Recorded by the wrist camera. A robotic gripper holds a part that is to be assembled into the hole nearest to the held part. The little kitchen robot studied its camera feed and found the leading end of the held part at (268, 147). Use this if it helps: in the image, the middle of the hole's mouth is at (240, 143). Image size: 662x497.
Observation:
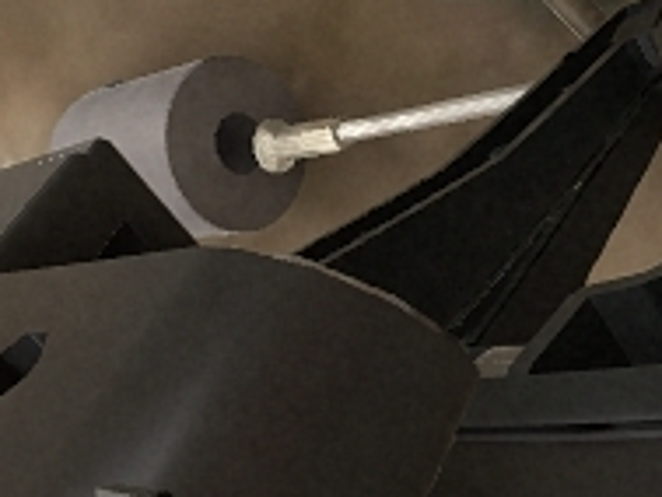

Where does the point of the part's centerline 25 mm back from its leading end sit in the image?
(374, 126)
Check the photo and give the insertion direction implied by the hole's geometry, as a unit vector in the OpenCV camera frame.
[-0.65, 0.19, 0.74]
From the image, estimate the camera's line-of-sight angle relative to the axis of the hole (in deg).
38
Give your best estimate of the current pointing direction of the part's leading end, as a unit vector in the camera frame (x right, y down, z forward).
[-0.65, 0.20, 0.73]
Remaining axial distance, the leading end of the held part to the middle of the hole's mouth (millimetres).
1.7 mm
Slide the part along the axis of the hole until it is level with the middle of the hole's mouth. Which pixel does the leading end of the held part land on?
(261, 148)
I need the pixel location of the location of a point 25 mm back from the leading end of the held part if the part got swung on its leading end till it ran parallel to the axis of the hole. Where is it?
(374, 129)
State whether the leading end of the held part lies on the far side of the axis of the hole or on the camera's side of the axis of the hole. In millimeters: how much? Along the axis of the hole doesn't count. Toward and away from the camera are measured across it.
4.4 mm to the far side
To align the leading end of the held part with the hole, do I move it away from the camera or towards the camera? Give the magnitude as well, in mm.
4.4 mm towards
